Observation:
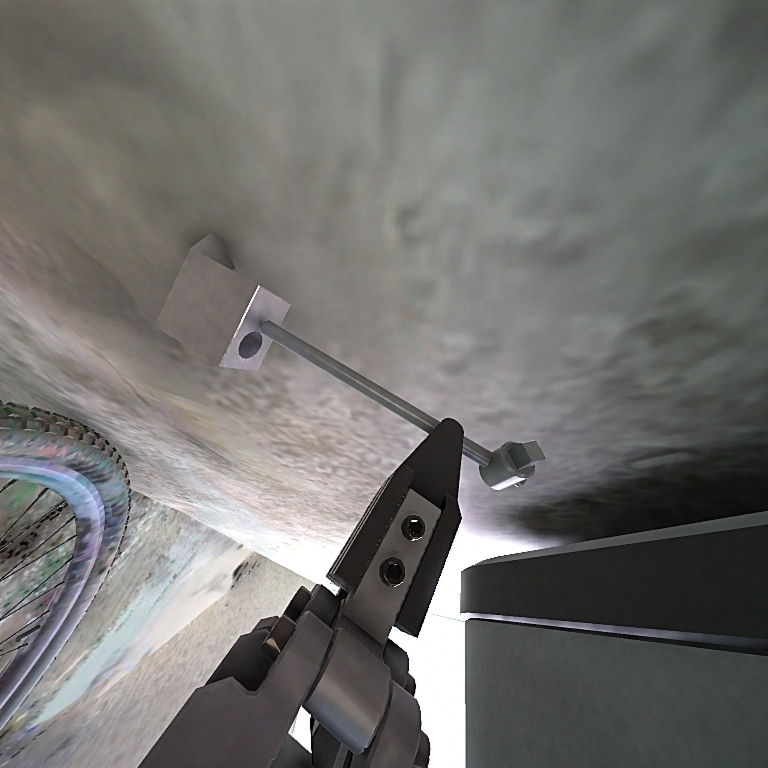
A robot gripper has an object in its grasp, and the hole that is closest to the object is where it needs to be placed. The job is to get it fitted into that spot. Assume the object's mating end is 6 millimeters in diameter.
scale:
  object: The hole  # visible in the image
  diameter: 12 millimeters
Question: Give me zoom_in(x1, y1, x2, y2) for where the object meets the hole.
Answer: zoom_in(210, 260, 340, 390)
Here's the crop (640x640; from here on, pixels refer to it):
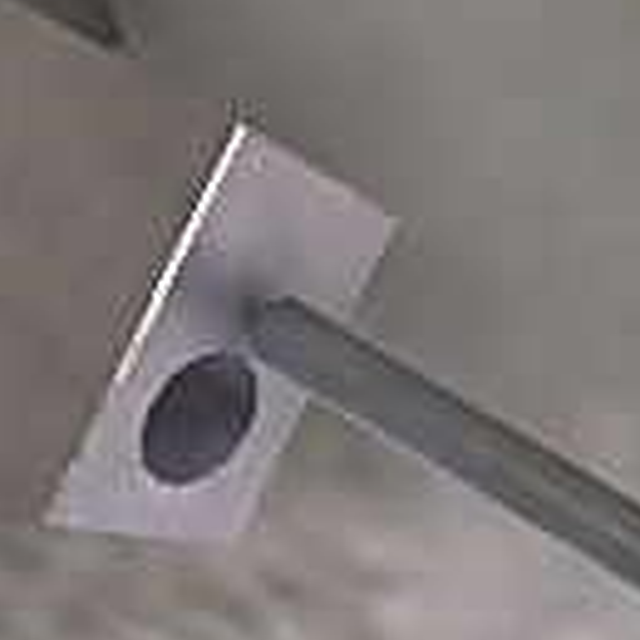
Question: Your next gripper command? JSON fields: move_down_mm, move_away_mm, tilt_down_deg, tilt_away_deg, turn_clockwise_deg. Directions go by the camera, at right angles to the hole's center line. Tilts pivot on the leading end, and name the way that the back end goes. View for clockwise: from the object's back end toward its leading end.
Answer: {"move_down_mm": 9.2, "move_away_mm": 0.3, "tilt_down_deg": -1, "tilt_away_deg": -4, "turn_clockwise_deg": 0}
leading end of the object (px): (265, 323)
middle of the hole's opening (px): (201, 419)
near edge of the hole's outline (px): (154, 395)
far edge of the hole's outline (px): (243, 440)
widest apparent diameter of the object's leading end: 73 px
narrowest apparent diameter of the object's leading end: 43 px
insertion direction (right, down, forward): [-0.86, -0.48, 0.19]
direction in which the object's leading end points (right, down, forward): [-0.85, -0.50, 0.12]
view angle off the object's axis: 58°
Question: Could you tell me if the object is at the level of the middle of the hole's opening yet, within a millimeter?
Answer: yes
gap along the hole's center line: 0 mm
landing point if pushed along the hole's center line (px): (261, 320)
